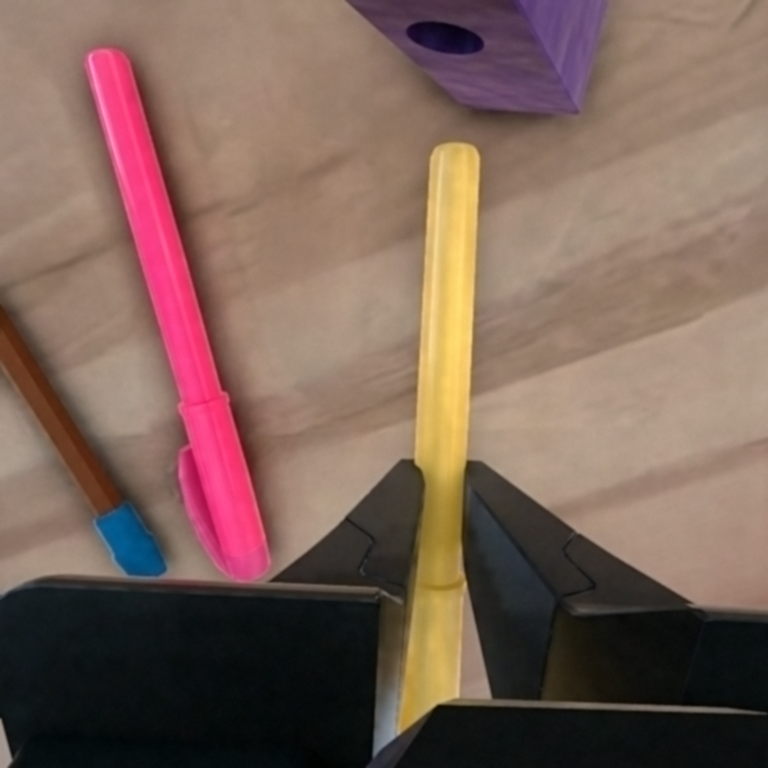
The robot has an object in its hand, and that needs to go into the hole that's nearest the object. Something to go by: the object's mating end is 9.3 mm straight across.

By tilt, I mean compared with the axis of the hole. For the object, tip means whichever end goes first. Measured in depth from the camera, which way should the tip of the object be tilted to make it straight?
Toward the camera

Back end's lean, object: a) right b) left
a

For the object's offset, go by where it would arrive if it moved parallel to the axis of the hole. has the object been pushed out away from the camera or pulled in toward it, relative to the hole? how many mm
pushed out away from the camera, 3.5 mm

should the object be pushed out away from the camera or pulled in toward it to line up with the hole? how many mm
pulled in toward the camera, 3.5 mm

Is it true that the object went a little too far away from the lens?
Yes

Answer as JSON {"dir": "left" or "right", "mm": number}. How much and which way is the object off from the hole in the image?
{"dir": "right", "mm": 5.7}

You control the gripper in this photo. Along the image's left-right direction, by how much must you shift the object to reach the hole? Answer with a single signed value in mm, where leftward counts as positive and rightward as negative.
+5.7 mm

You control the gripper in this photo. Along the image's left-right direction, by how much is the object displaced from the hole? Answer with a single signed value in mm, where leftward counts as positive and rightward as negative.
-5.7 mm
